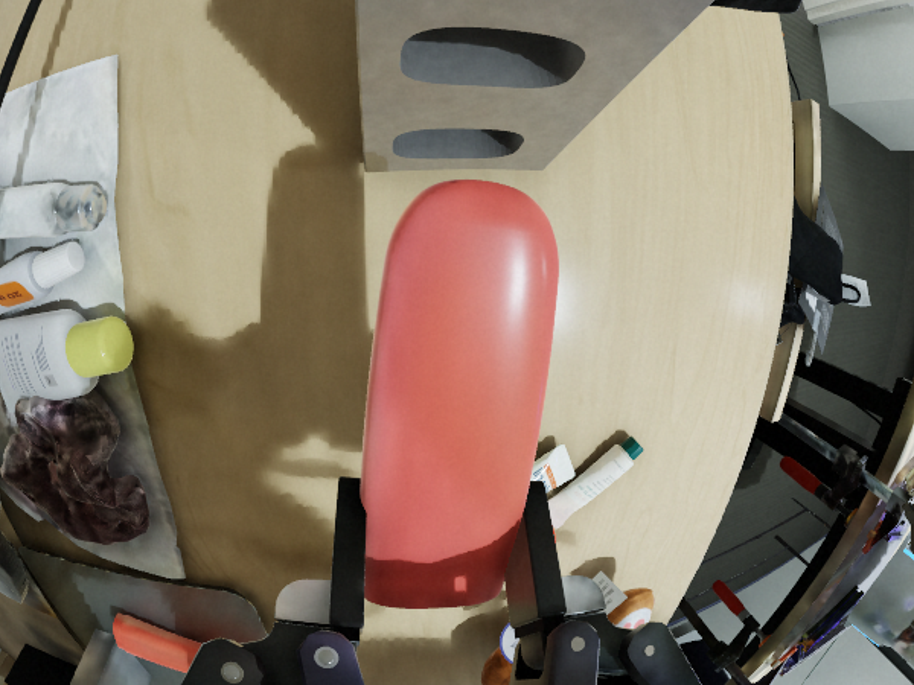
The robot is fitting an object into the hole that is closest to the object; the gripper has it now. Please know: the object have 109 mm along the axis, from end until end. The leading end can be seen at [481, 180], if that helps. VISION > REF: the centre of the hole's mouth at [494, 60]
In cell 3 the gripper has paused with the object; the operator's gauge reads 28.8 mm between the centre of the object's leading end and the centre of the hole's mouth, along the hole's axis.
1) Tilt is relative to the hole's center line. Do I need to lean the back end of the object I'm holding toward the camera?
Yes.
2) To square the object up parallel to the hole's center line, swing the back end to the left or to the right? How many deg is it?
right, 12.9°
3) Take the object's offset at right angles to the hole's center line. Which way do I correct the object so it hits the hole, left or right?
right
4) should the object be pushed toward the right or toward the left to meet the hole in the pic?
toward the right
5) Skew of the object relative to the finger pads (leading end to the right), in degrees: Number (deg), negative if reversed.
-2.5
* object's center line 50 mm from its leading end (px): [454, 416]
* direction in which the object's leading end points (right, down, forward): [0.10, -0.96, -0.28]
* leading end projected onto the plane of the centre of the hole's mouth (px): [466, 61]
